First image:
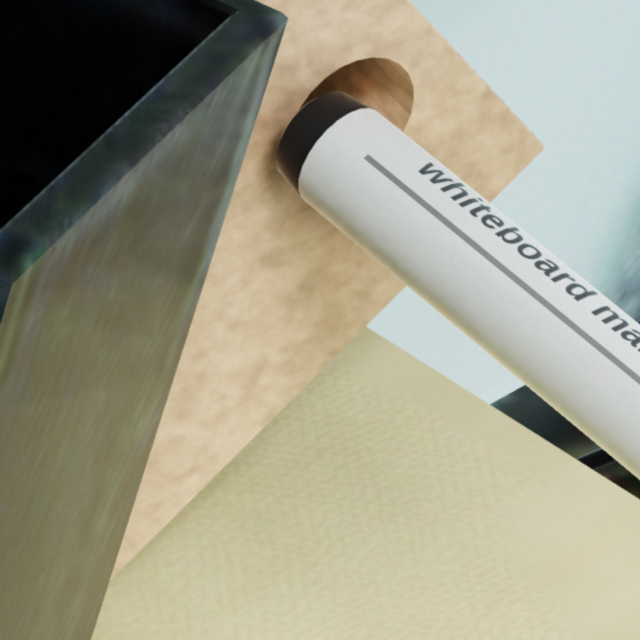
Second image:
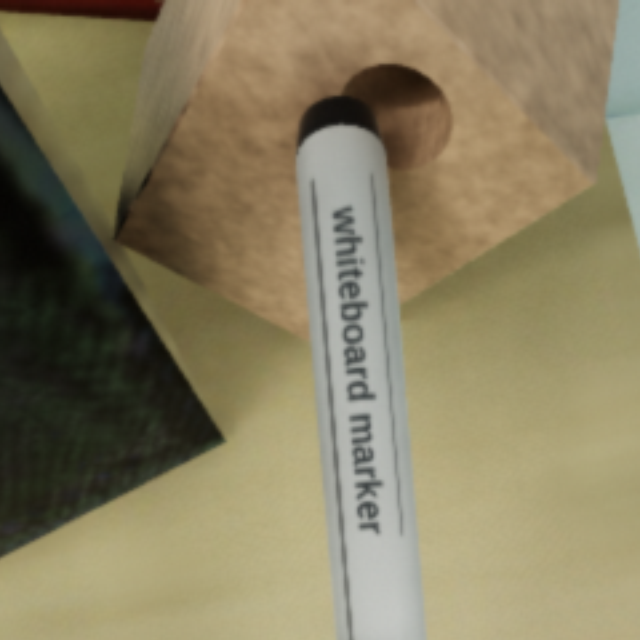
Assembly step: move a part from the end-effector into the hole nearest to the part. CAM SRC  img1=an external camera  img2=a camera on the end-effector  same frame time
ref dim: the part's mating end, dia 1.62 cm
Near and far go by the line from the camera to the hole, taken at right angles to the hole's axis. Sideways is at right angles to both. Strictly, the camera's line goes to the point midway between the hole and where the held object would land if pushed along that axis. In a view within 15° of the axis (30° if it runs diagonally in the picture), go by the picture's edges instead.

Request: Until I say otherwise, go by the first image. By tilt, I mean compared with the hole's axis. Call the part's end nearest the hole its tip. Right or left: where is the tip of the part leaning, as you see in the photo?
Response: left

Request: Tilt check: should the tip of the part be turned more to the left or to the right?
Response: right

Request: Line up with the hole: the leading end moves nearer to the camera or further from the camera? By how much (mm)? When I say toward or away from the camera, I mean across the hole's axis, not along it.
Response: further, 8.2 mm

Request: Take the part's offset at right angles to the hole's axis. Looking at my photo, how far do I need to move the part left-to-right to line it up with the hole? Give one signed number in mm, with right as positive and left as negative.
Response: +5.4 mm

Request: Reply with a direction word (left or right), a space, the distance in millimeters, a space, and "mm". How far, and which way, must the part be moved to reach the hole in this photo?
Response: right 5.4 mm

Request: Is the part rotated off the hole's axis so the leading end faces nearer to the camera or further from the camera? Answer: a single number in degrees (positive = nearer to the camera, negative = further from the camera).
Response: 12

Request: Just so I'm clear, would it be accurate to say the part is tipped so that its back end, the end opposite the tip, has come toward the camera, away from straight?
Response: No
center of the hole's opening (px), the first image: (352, 119)
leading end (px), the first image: (309, 130)
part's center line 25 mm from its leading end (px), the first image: (431, 230)
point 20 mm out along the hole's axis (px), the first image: (428, 195)
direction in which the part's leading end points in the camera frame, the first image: [-0.71, -0.58, 0.41]
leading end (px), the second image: (338, 126)
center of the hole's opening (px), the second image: (394, 121)
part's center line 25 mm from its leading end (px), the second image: (349, 265)
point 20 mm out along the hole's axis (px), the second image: (379, 227)
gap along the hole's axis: 3.0 mm
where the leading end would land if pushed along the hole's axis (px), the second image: (340, 110)
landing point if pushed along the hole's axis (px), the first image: (298, 118)
